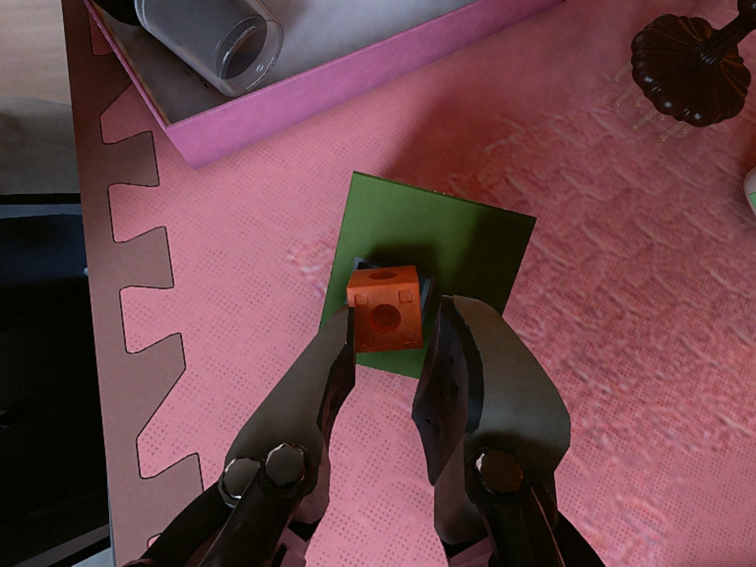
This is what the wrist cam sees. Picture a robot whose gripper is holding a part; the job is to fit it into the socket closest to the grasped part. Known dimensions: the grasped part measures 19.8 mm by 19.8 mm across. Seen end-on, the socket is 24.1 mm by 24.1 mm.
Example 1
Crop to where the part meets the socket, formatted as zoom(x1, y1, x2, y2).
zoom(310, 210, 500, 400)
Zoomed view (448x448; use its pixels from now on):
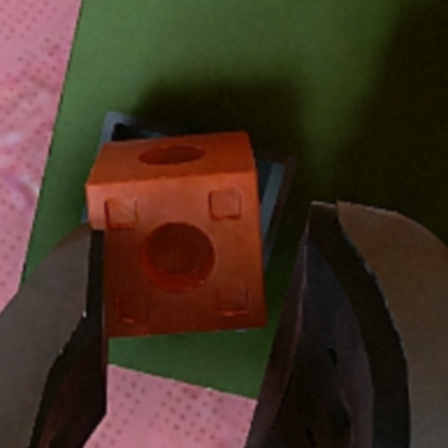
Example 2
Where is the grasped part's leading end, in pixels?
[180, 205]
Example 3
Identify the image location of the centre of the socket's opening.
[179, 225]
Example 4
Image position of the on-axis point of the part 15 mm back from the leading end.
[178, 243]
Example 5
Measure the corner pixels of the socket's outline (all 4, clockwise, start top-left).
[114, 122], [286, 164], [240, 322], [76, 282]
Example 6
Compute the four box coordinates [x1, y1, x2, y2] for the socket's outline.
[76, 122, 286, 322]
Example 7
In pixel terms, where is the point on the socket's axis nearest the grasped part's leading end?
[179, 226]
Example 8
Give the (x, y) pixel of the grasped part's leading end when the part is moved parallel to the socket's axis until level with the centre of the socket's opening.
[180, 204]
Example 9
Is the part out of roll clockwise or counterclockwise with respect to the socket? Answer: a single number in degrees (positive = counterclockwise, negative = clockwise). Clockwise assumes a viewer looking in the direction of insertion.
19
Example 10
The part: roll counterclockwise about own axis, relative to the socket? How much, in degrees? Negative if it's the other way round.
19
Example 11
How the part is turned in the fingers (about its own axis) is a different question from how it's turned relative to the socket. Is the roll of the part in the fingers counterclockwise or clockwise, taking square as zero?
Counterclockwise
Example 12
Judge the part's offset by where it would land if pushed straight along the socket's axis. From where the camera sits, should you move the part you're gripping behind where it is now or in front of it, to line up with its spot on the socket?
Behind
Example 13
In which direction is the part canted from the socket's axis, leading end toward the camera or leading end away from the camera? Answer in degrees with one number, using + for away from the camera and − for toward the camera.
-1
